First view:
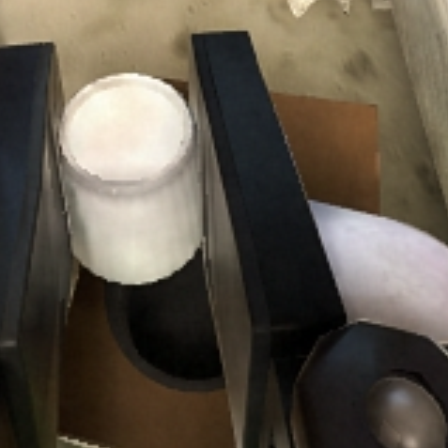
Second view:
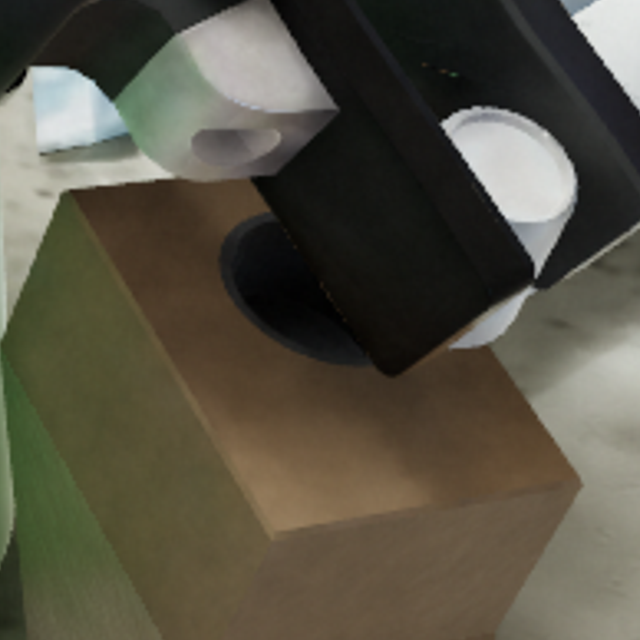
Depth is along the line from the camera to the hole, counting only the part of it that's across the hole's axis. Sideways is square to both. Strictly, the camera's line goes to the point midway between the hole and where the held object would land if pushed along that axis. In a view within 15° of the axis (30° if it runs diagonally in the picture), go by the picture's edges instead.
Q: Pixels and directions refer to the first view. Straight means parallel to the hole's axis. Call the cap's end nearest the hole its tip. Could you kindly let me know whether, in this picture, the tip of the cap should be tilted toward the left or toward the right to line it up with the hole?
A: The tip should be tilted toward the right.
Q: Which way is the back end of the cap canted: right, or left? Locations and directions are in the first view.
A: It's canted right.
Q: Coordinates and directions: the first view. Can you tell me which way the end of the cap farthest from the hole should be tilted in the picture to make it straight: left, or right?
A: Left
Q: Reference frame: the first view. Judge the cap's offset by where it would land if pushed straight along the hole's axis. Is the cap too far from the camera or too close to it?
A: Too far from the camera, by 9.2 mm.
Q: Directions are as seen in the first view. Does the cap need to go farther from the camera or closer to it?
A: Closer to the camera, by 9.2 mm.
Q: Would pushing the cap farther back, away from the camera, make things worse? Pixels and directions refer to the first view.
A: Yes
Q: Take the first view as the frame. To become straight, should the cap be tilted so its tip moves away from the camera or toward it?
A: It should be tilted so its tip moves away from the camera.
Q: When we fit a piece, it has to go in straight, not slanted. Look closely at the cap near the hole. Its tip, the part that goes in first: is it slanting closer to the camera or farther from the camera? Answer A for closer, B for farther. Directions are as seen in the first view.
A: A
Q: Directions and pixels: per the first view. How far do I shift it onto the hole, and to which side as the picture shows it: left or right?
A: 4.0 mm to the right
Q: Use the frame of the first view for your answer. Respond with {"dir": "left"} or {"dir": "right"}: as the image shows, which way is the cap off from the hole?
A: {"dir": "left"}
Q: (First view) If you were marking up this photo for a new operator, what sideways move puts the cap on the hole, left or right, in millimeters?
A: Right, 4.0 mm
